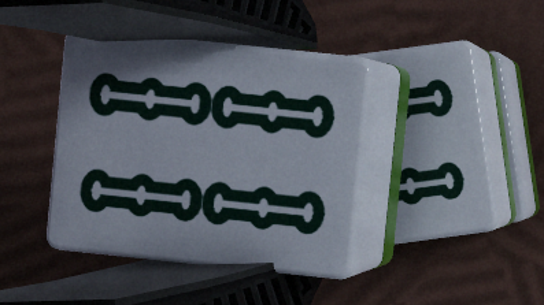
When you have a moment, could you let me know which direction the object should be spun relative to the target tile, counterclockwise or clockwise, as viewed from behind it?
Counterclockwise
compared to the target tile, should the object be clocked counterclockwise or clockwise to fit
counterclockwise
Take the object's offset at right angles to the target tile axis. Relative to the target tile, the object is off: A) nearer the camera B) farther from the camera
B
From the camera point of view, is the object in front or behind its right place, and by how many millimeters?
Behind, 14.3 mm
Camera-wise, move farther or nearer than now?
Nearer
